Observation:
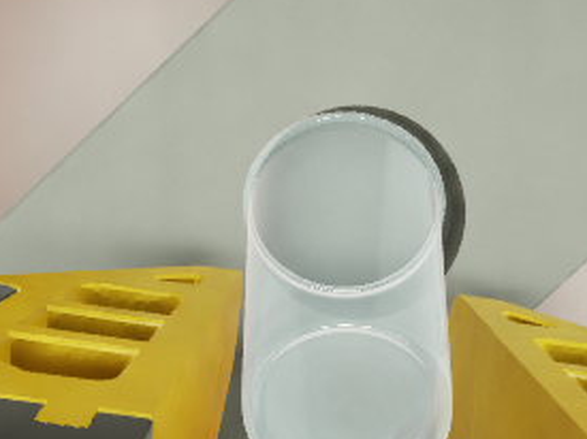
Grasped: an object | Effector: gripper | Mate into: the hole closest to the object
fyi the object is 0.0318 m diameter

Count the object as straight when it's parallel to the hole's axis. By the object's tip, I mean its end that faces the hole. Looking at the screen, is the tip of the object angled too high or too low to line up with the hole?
Too high
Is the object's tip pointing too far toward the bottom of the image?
No
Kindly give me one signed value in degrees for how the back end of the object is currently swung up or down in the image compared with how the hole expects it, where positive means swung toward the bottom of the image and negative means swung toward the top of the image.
+23.0°
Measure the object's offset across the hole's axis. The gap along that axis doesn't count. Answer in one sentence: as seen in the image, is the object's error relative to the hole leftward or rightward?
Its error is leftward.
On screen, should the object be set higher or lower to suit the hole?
lower
